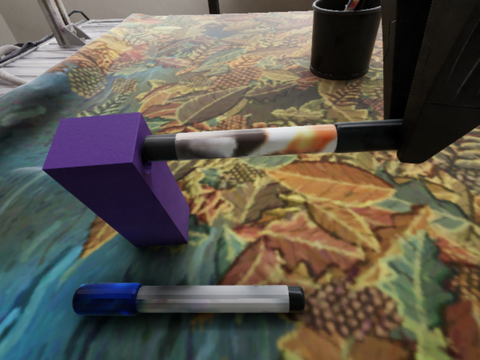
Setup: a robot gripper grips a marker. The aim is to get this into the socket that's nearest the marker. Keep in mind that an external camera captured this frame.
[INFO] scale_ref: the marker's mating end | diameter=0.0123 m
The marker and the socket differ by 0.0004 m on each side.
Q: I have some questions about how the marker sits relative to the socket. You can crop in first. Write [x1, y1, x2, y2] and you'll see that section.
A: [100, 90, 230, 220]
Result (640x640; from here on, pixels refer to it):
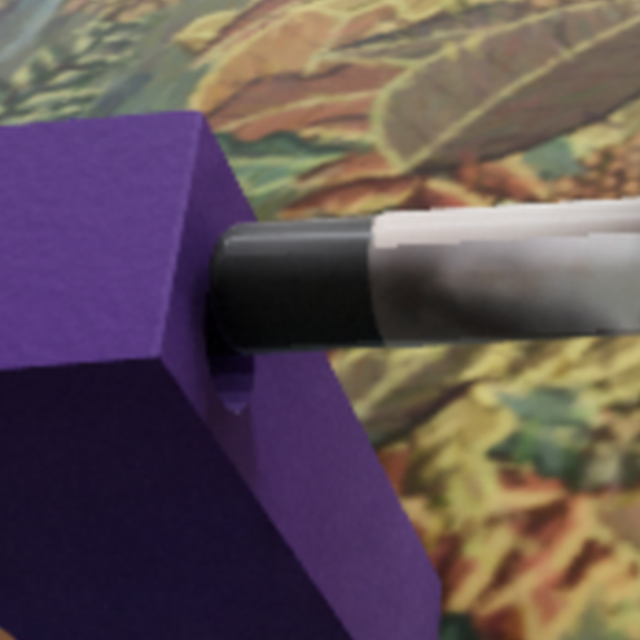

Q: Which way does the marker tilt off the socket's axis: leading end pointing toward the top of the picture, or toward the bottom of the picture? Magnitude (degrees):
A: Up, 1°

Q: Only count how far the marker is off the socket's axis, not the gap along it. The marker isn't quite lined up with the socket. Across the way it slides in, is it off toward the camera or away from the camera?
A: toward

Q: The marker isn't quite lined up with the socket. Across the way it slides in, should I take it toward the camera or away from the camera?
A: away

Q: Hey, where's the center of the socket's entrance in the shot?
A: (230, 343)

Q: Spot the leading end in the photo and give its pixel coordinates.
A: (225, 291)

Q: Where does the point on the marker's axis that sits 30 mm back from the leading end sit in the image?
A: (548, 272)

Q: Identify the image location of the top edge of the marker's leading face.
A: (219, 227)

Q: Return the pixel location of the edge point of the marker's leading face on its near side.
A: (201, 291)

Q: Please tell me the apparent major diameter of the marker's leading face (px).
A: 126 px

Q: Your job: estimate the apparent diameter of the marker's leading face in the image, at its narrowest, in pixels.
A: 44 px

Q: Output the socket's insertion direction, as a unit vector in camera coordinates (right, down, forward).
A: [-1.00, 0.07, 0.04]

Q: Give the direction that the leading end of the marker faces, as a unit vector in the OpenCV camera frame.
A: [-1.00, 0.05, 0.03]

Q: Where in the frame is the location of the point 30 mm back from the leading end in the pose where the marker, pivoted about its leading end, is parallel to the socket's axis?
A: (547, 265)

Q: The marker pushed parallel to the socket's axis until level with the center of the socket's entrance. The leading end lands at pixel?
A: (211, 292)
